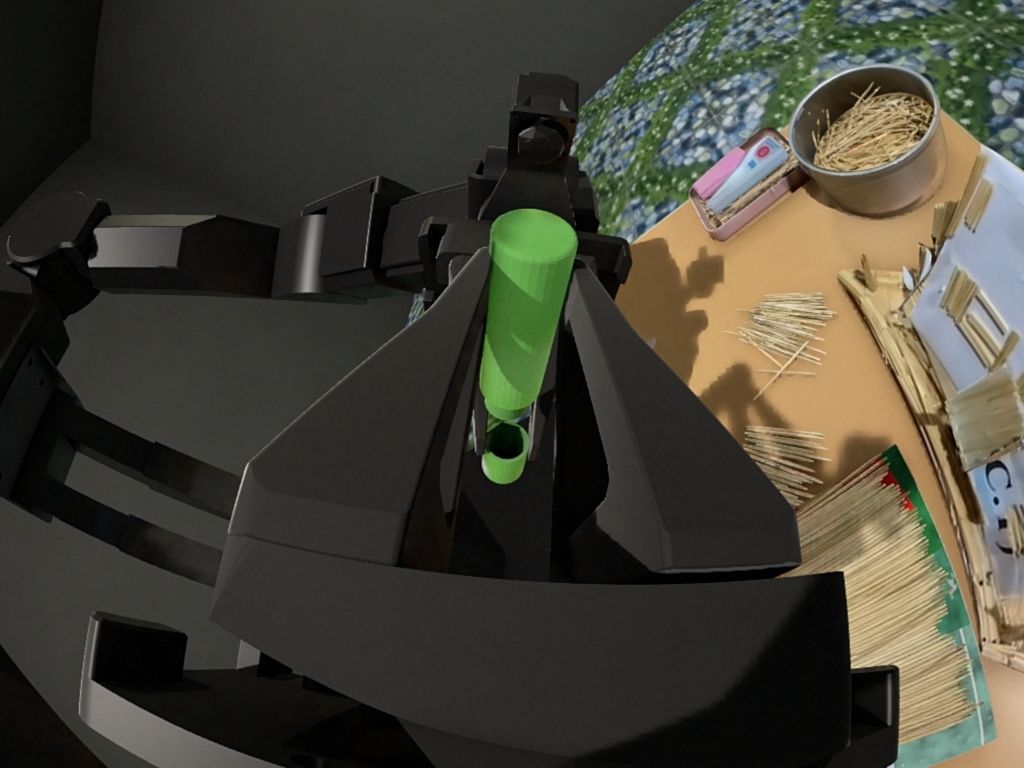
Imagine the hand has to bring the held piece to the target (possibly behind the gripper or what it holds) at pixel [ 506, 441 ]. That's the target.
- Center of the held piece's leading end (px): (507, 401)
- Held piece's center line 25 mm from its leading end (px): (514, 354)
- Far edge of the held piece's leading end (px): (510, 382)
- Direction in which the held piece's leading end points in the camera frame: [-0.10, 0.56, 0.82]
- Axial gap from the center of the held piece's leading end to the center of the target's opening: 39.6 mm
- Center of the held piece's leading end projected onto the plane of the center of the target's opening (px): (499, 452)
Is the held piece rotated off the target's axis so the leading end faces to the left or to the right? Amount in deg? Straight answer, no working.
1 degree left
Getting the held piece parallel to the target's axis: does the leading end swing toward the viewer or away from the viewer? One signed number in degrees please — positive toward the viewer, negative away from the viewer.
0
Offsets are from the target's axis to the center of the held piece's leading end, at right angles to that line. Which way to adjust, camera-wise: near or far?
Far.
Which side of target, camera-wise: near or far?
Near.
